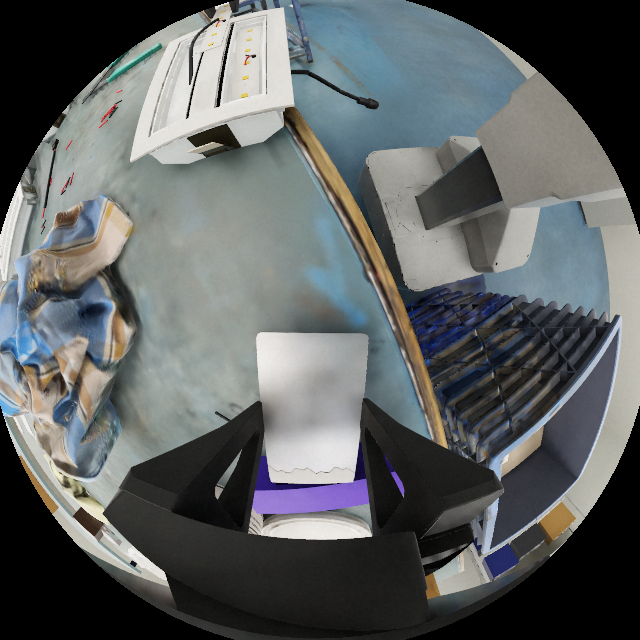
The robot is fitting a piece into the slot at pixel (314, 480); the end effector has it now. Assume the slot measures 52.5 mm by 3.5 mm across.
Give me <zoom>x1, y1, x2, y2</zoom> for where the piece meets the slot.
<zoom>160, 320, 410, 570</zoom>
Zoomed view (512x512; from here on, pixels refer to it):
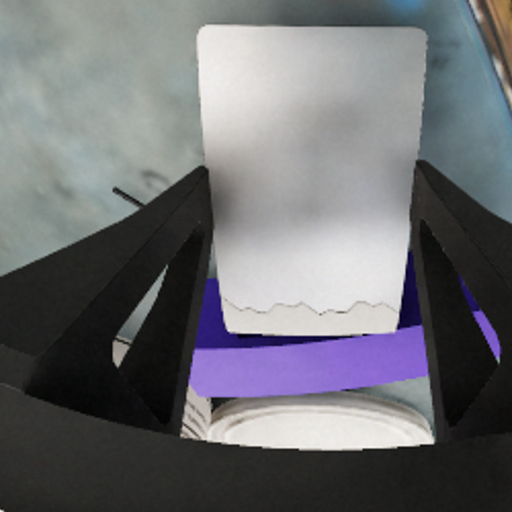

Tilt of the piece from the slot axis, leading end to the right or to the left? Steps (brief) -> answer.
Leading end at [311, 333]
50 mm back along its center line: [311, 200]
If it were straight, that would be at [266, 207]
The difference has a component of 45.3 px to the right
At about 4.09 px/mm, that's 45.3 / 4.09 = 11.1 mm
Its tail end leans asin(11.1 / 50) = 13° that way, so its leading end points to the left
Answer: left

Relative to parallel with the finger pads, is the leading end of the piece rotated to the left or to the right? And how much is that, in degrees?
0°

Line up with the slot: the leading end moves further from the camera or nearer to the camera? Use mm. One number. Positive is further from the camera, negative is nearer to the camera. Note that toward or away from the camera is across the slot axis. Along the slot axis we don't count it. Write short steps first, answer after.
Leading end at [311, 333], slot at [315, 328]
Gap along the axis ≈ 7.1 mm
Pushed straight in, it lands at [316, 346]
Its miss has a component of 17.8 px nearer to the camera
Scale that way ≈ 2.29 px/mm
Offset = 17.8 / 2.29 = 7.8 mm
Answer: 7.8
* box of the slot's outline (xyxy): [236, 311, 398, 338]
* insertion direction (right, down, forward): [0.20, 0.96, 0.18]
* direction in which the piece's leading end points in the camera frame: [-0.02, 0.99, 0.13]
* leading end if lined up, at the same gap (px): [310, 315]
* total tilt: 13°
